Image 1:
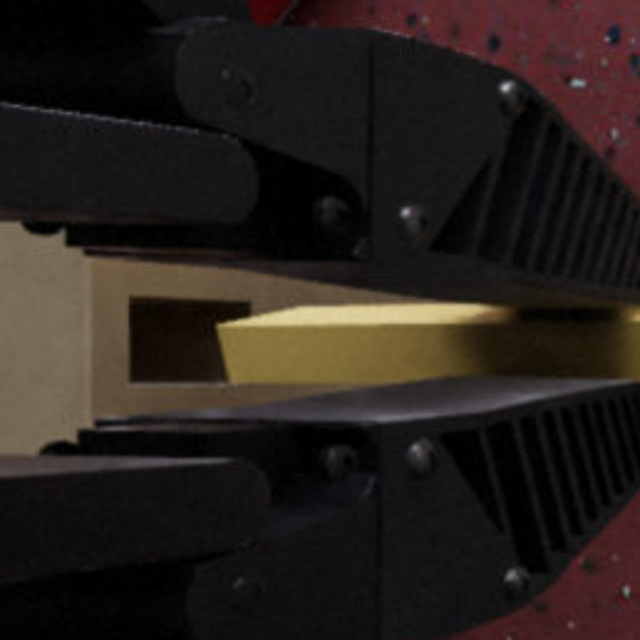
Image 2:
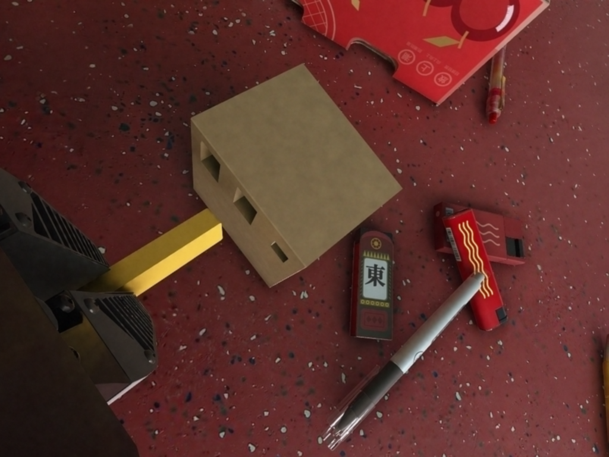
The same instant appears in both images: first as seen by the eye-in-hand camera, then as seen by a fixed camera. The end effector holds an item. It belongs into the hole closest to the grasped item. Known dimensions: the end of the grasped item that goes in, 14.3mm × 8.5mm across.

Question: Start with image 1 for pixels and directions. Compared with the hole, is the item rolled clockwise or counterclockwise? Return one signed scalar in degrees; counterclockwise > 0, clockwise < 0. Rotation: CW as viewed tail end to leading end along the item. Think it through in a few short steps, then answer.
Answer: Across its leading end, its midline runs from (259, 315) to (271, 371)
Matched to the hole, that would run from (265, 315) to (265, 371)
So it's rolled about 13° counterclockwise
=> 13
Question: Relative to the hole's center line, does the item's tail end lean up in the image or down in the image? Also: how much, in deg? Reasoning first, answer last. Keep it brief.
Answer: Leading end at (265, 343)
50 mm back along its center line: (559, 341)
If it were straight, that would be at (570, 341)
The difference has a component of 0.6 px up in the image
At about 7.03 px/mm, that's 0.6 / 7.03 = 0.1 mm
Its tail end leans asin(0.1 / 50) = 0° that way
=> 0°
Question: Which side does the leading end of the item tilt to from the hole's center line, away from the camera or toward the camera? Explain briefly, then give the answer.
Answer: Leading end at (265, 343)
50 mm back along its center line: (559, 341)
If it were straight, that would be at (570, 341)
The difference has a component of 11.1 px toward the camera
At about 4.67 px/mm, that's 11.1 / 4.67 = 2.4 mm
Its tail end leans asin(2.4 / 50) = 3° that way, so its leading end points away from the camera
=> away
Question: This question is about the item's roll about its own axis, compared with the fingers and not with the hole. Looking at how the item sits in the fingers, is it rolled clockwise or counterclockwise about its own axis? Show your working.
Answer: Across its leading end, its midline runs from (259, 315) to (271, 371)
Square in the fingers, that would run from (265, 315) to (266, 371)
So it's rolled about 13° counterclockwise
=> counterclockwise
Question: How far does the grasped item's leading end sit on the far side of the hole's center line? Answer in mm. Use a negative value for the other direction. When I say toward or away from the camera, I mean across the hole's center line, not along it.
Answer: -1.7
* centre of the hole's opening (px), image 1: (193, 342)
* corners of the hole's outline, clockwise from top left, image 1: (129, 295), (250, 301), (251, 383), (129, 387)
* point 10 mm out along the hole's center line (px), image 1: (250, 341)
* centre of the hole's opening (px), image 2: (244, 207)
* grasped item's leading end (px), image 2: (215, 223)
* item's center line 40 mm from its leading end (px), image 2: (121, 284)
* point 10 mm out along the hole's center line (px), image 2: (224, 219)
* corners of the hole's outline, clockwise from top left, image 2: (237, 186), (257, 212), (250, 225), (232, 202)
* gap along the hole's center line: 14.4 mm
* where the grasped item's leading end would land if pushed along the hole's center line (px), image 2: (244, 205)
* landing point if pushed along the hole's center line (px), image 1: (182, 344)
